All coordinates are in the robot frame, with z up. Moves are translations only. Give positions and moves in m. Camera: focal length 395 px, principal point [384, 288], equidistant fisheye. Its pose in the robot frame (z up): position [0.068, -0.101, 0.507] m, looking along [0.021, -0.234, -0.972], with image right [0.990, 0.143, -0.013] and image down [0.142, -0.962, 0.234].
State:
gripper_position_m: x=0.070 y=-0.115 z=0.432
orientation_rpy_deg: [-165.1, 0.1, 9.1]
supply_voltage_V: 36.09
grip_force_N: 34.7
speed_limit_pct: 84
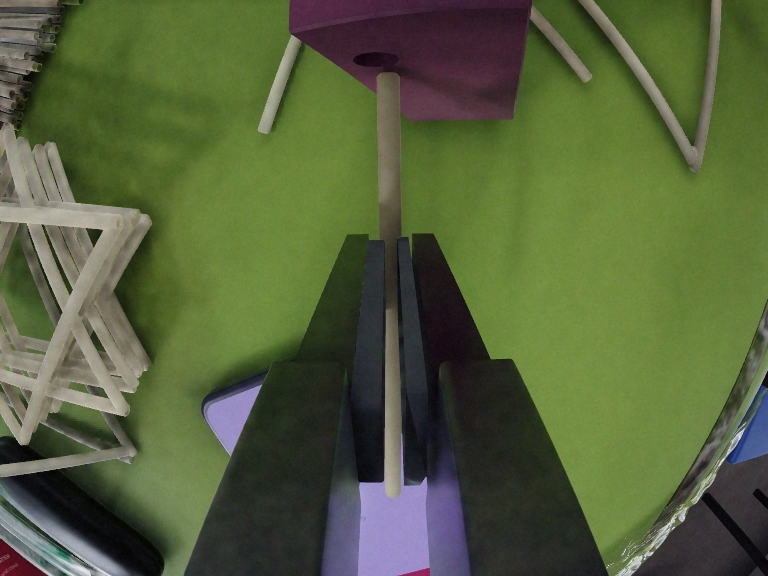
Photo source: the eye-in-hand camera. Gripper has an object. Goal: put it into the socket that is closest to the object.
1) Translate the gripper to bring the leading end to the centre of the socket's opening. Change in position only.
x=-0.002 y=0.001 z=0.005

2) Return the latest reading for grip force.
34.7 N
